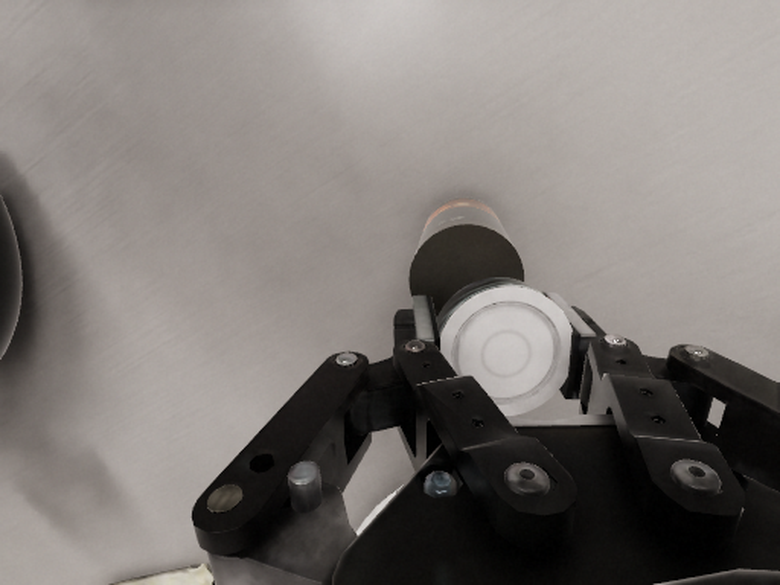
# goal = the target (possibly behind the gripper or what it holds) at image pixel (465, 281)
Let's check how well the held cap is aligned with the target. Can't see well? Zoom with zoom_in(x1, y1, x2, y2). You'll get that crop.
zoom_in(360, 160, 700, 500)
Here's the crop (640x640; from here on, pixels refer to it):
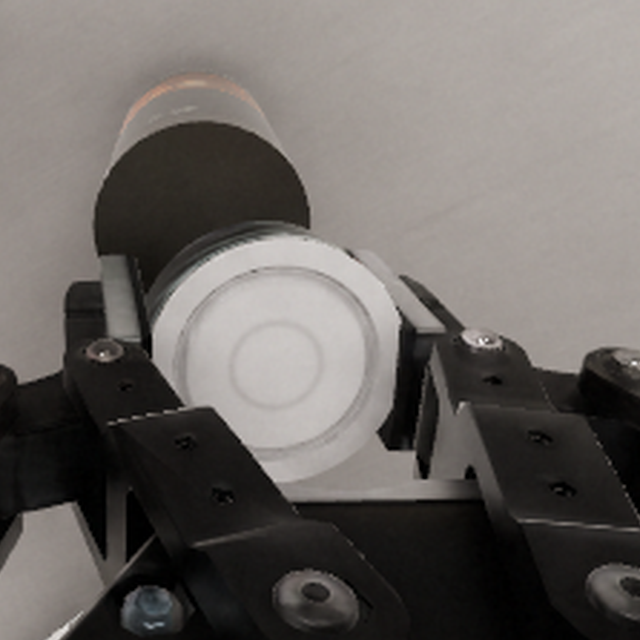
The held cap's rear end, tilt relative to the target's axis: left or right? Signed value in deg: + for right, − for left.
9.6
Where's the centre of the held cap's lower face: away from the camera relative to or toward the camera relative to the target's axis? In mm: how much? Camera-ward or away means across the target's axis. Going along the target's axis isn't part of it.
14.6 mm away
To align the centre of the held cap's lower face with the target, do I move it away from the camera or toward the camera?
Toward
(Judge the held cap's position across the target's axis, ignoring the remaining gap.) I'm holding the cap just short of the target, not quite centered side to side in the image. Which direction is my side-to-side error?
Rightward.
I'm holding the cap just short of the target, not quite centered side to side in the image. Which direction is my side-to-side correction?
Leftward.
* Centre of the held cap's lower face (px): x=256, y=337
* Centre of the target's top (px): x=200, y=228
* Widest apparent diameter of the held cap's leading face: 242 px
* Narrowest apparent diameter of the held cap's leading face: 221 px
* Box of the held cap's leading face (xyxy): [137, 221, 374, 447]
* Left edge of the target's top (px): x=93, y=243
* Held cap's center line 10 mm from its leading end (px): x=271, y=359
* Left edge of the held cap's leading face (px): x=138, y=359
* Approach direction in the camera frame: [0.13, -0.30, 0.94]
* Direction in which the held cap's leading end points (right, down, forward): [-0.02, -0.24, 0.97]
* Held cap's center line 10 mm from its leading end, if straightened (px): x=261, y=363
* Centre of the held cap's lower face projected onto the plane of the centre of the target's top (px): x=247, y=296
